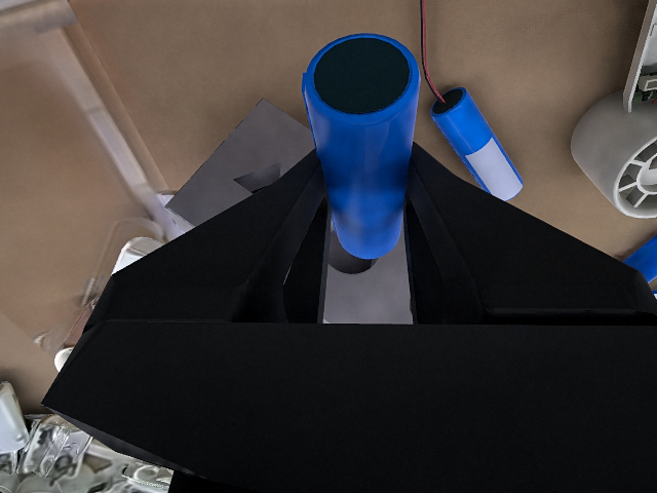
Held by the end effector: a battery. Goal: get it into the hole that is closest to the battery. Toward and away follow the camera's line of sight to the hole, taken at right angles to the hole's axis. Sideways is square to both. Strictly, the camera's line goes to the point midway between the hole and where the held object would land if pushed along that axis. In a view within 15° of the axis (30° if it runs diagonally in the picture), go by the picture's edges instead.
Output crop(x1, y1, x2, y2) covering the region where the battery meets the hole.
crop(250, 0, 560, 310)
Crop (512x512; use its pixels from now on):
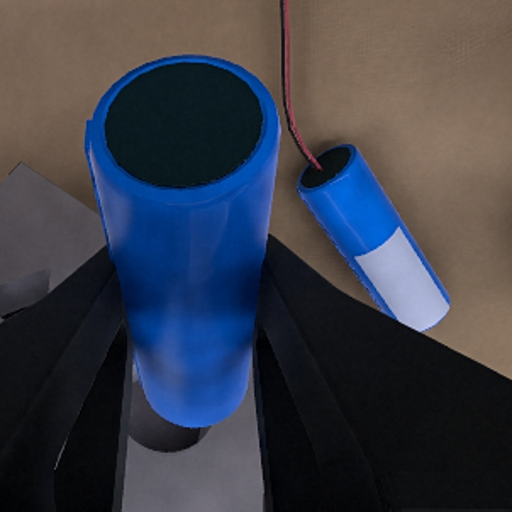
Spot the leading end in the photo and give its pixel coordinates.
(193, 381)
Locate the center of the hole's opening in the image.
(165, 402)
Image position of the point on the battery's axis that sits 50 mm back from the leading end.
(186, 245)
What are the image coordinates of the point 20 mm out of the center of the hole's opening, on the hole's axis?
(178, 378)
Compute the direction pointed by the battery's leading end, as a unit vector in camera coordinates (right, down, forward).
[0.11, 0.36, 0.93]
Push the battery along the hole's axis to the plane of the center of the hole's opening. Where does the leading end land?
(168, 420)
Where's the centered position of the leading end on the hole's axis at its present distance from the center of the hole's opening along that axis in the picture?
(189, 359)
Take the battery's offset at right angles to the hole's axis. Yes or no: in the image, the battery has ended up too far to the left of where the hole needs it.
No
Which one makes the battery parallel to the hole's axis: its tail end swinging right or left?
Right
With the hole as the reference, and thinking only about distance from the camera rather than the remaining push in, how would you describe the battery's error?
Closer to the camera than the target
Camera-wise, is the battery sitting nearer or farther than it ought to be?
nearer
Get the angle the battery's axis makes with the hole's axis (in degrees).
13°
